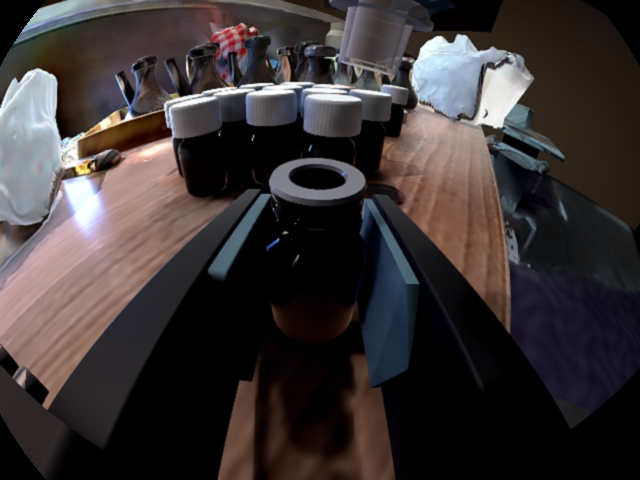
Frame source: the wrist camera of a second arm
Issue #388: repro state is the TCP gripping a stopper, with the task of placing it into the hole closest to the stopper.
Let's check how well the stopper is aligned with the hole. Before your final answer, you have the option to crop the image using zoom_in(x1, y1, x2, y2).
zoom_in(210, 0, 470, 260)
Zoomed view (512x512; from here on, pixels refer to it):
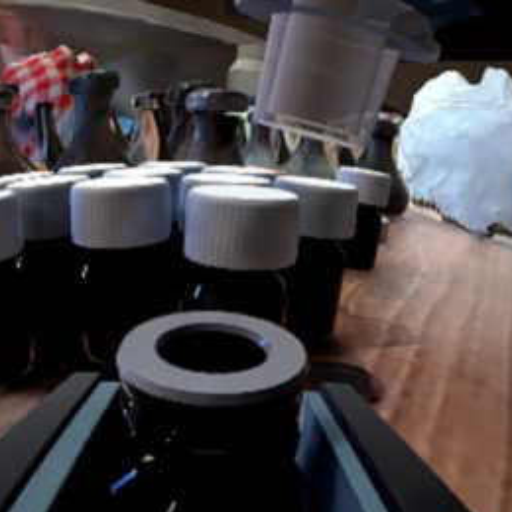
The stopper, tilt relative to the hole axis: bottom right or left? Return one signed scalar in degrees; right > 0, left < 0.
-8
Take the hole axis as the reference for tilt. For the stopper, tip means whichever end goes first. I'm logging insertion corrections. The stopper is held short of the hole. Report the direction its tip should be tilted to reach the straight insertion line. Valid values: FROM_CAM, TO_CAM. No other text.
TO_CAM
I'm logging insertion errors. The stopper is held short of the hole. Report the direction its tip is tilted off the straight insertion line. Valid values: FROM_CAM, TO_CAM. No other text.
FROM_CAM
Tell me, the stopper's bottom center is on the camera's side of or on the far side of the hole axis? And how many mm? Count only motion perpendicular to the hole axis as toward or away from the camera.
1.2 mm to the far side
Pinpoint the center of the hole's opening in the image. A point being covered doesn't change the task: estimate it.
(213, 345)
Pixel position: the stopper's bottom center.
(309, 134)
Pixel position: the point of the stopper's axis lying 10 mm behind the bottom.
(337, 30)
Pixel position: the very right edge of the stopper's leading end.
(365, 150)
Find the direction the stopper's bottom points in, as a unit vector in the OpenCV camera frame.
[-0.18, 0.70, 0.69]
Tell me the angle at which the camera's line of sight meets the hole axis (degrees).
64
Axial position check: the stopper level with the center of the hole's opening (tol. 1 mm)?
No
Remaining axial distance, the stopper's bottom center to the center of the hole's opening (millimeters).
21.1 mm
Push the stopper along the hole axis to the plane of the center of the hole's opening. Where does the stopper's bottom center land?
(285, 347)
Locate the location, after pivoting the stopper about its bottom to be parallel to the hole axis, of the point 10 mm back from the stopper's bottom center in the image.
(318, 28)
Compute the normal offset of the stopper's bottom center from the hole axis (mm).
7.3
